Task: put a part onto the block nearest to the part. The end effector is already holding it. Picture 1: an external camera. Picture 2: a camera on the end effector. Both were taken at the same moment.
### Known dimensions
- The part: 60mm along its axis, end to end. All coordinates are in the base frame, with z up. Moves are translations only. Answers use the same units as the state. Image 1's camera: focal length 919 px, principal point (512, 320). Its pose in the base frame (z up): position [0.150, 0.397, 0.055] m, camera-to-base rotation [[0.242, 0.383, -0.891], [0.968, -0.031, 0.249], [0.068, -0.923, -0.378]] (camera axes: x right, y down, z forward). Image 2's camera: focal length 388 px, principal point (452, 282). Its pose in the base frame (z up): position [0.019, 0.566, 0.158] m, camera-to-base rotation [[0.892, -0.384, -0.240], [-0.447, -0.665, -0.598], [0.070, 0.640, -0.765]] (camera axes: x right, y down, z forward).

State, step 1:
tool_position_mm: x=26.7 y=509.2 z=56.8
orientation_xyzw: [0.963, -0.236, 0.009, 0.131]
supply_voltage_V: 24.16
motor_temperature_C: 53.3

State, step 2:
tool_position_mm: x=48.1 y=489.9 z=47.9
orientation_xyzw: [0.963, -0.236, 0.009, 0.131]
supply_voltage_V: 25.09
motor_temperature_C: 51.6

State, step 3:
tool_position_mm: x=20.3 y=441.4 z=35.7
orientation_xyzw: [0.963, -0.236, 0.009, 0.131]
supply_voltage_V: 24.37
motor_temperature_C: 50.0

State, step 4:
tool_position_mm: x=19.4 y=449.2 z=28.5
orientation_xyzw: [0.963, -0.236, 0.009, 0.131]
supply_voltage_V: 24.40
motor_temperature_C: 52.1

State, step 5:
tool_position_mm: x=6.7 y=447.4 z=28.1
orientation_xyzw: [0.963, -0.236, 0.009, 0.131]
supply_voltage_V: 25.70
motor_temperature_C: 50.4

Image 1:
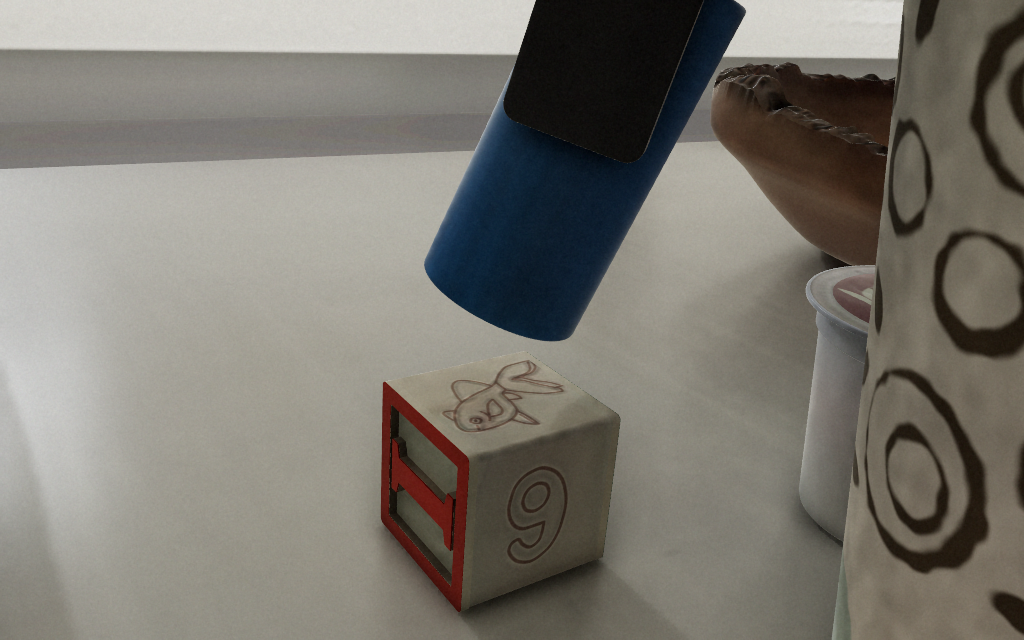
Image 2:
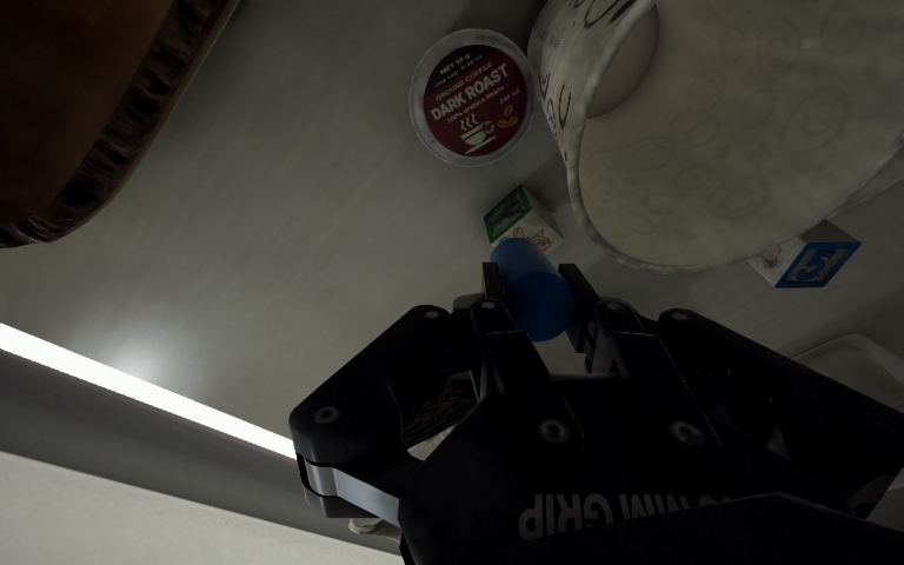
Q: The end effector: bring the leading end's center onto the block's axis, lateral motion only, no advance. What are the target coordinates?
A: x=16.5 y=446.1 z=28.1
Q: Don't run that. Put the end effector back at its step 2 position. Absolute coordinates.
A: x=48.1 y=489.9 z=47.9
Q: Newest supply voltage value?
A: 25.70 V
